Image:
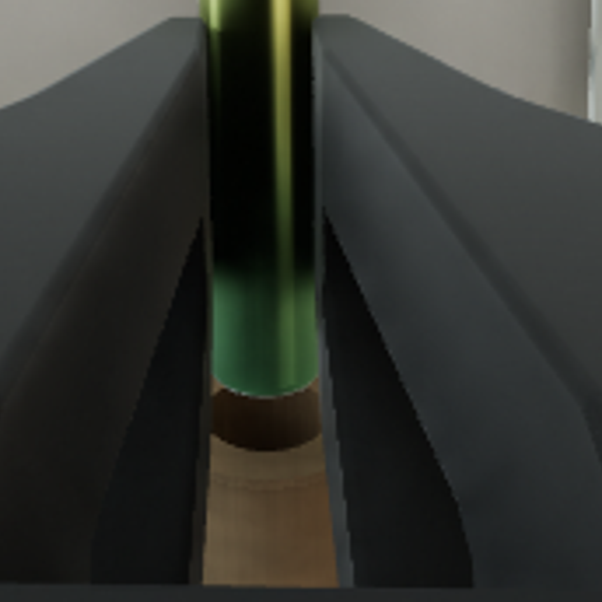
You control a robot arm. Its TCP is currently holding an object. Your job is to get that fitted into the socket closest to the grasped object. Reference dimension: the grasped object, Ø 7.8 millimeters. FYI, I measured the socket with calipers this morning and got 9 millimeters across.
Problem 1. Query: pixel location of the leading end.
(265, 379)
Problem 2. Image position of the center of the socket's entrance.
(266, 413)
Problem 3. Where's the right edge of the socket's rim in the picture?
(329, 412)
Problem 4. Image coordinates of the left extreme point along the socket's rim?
(203, 414)
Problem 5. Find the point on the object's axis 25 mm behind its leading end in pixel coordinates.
(259, 33)
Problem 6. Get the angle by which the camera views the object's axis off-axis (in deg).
59 degrees
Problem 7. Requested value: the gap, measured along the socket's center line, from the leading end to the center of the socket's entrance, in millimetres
6.2 mm
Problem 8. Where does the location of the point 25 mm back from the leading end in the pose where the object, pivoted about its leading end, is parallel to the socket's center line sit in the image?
(253, 38)
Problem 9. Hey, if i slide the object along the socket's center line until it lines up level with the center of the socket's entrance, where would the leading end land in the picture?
(267, 457)
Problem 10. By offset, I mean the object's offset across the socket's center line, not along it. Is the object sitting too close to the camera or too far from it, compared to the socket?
Too close
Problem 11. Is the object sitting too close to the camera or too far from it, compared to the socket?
Too close
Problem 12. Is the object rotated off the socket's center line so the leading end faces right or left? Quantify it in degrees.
Left, 1 degree
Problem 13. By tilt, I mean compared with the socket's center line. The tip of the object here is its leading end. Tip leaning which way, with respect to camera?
Toward the camera.
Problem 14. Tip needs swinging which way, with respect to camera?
Away from the camera.
